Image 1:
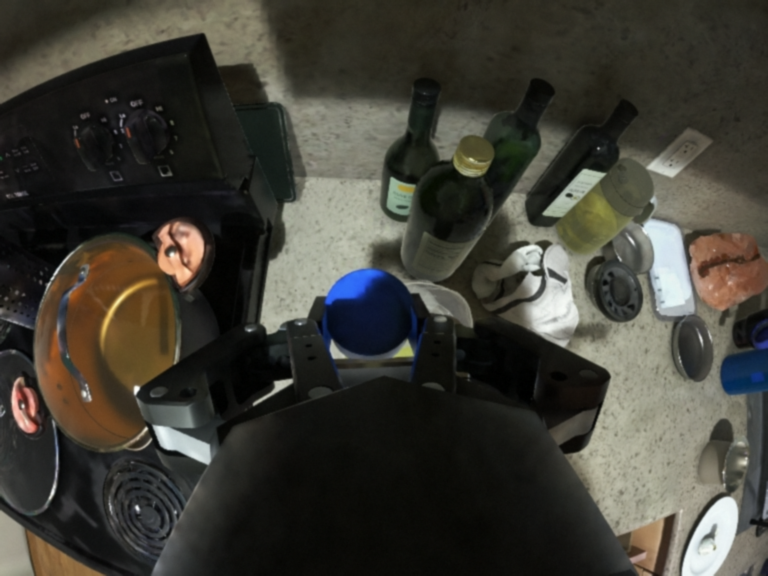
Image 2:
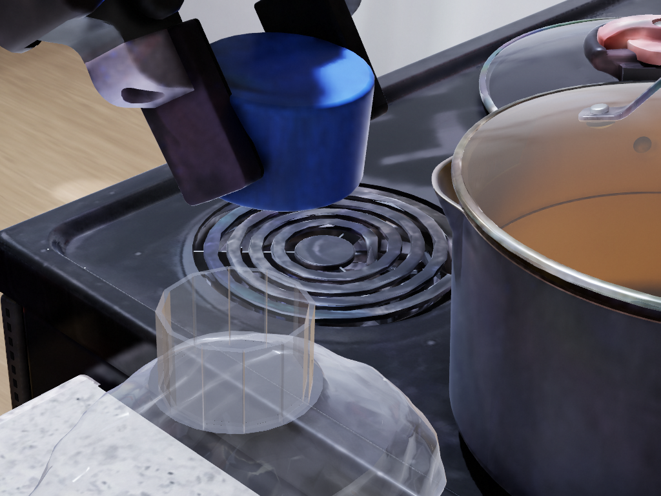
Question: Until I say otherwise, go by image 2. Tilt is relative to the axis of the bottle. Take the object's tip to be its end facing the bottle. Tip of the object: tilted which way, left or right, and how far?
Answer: 3.4° to the left
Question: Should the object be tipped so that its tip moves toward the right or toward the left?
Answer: Its tip should move toward the right.
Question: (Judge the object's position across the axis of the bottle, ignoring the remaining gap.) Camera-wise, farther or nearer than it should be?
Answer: Farther
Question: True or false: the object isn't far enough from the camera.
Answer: False
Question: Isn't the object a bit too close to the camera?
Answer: No
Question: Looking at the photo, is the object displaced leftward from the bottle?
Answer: No
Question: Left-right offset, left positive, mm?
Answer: -8.9 mm
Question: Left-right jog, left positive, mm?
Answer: 8.9 mm
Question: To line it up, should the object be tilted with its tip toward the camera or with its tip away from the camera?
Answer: Tilt it 2.3° with its tip toward the camera.
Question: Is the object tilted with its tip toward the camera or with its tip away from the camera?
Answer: It's tilted 2.3° with its tip away from the camera.
